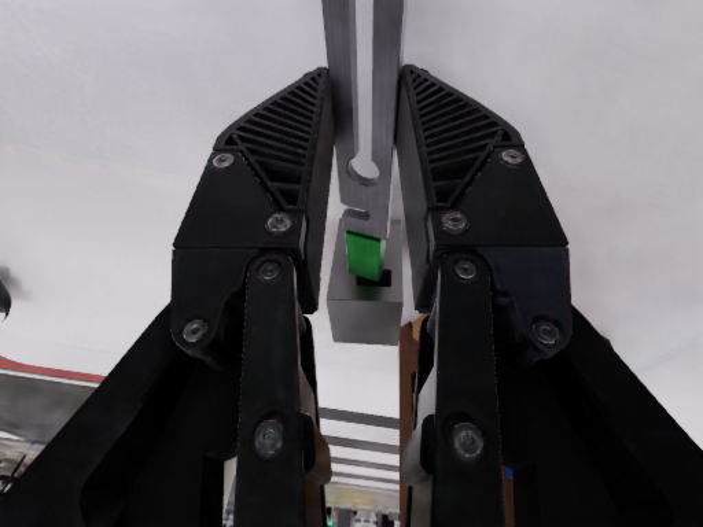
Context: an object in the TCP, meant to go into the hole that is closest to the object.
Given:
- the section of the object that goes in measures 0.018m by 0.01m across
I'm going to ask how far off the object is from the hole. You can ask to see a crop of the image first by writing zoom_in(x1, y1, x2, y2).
zoom_in(270, 160, 450, 340)
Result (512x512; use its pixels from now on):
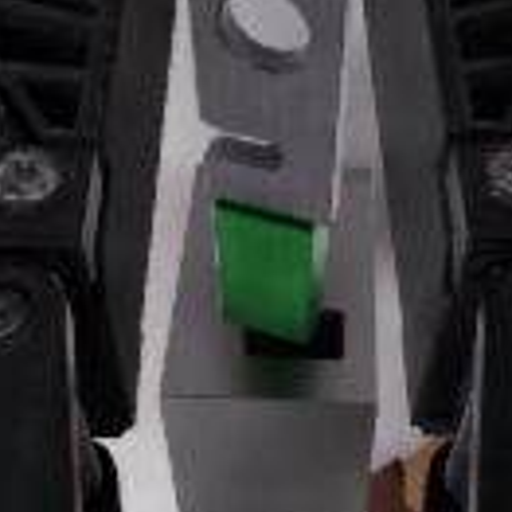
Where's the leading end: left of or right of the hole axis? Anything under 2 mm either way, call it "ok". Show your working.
Leading end at [272, 314], hole at [292, 333]
Gap along the axis ≈ 3.8 mm
Pushed straight in, it lands at [272, 326]
Its miss has a component of 20.2 px left
Scale that way ≈ 5.01 px/mm
Offset = 20.2 / 5.01 = 4.0 mm
Final answer: left
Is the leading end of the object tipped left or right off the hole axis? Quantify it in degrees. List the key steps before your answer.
Leading end at [272, 314]
50 mm back along its center line: [270, 135]
If it were straight, that would be at [268, 110]
The difference has a component of 2.3 px right
At about 6.4 px/mm, that's 2.3 / 6.4 = 0.4 mm
Its back end leans asin(0.4 / 50) = 0° that way
Final answer: 0°
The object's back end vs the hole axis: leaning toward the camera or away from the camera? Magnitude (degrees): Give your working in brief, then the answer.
If it were straight, the object would be seen about 40° from end-on
It's seen about 33° from end-on
Its back end leans 40 - 33 = 7° toward the camera, so its leading end points away from the camera
Final answer: toward, 7°
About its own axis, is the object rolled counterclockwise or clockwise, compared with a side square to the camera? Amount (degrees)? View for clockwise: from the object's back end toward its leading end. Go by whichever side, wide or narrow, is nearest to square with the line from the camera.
clockwise, 20°
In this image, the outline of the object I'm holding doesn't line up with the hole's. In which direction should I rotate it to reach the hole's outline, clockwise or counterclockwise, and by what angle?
Counterclockwise, 16°.
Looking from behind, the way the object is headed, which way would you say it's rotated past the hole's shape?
Clockwise.
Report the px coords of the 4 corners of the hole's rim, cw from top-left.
[243, 306], [345, 310], [344, 360], [238, 356]
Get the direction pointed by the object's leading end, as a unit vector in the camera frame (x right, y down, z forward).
[0.04, 0.57, 0.82]
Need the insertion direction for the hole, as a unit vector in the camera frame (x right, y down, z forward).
[0.04, 0.66, 0.75]
